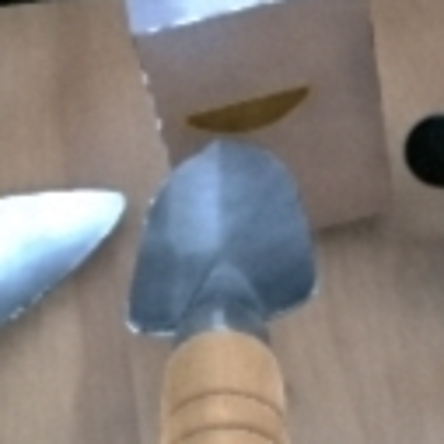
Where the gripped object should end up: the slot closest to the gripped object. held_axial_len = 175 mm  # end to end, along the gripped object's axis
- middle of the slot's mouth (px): (250, 115)
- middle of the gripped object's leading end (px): (220, 139)
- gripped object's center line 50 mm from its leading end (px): (223, 266)
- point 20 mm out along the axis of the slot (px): (265, 168)
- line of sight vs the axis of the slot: 35.3°
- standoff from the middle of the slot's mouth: 18 mm
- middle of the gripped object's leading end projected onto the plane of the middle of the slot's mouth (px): (208, 93)
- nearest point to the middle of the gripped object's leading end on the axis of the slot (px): (263, 162)
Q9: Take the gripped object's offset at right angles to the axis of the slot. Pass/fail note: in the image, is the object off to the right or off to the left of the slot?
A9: Off to the left
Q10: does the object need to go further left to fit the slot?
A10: no
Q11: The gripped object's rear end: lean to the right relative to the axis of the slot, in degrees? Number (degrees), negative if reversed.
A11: -5.1
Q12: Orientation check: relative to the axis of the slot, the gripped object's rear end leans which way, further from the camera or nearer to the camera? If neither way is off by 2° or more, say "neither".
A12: nearer
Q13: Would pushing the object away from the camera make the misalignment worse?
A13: No
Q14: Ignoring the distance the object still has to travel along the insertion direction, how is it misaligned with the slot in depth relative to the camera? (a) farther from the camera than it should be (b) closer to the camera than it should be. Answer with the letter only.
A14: b
